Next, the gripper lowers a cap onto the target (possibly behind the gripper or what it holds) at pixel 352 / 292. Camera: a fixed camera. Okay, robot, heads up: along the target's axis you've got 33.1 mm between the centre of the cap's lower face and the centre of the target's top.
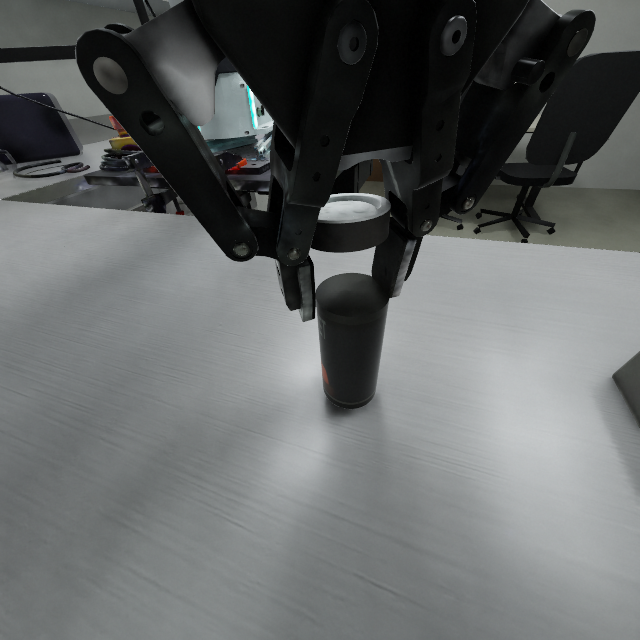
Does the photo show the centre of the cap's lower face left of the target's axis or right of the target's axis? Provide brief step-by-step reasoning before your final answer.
Lower end at [344, 234], target at [352, 292]
Gap along the axis ≈ 33.1 mm
Pushed straight on, it lands at [343, 291]
Its miss has a component of 8.3 px left
Scale that way ≈ 1.82 px/mm
Offset = 8.3 / 1.82 = 4.6 mm
=> left
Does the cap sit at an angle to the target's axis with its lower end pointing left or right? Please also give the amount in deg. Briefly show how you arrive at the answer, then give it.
Lower end at [344, 234]
10 mm back along its center line: [343, 212]
If it were straight, that would be at [344, 212]
The difference has a component of 0.7 px left
At about 2.26 px/mm, that's 0.7 / 2.26 = 0.3 mm
Its top leans asin(0.3 / 10) = 2° that way, so its lower end points right
=> 2° right
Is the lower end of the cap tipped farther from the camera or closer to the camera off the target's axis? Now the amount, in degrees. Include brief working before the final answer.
Lower end at [344, 234]
10 mm back along its center line: [343, 212]
If it were straight, that would be at [344, 212]
The difference has a component of 0.5 px farther from the camera
At about 0.85 px/mm, that's 0.5 / 0.85 = 0.6 mm
Its top leans asin(0.6 / 10) = 3° that way, so its lower end points closer to the camera
=> 3° closer
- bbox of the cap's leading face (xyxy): [301, 219, 388, 252]
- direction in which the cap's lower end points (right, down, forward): [0.08, 0.78, 0.63]
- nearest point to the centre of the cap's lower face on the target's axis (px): [353, 235]
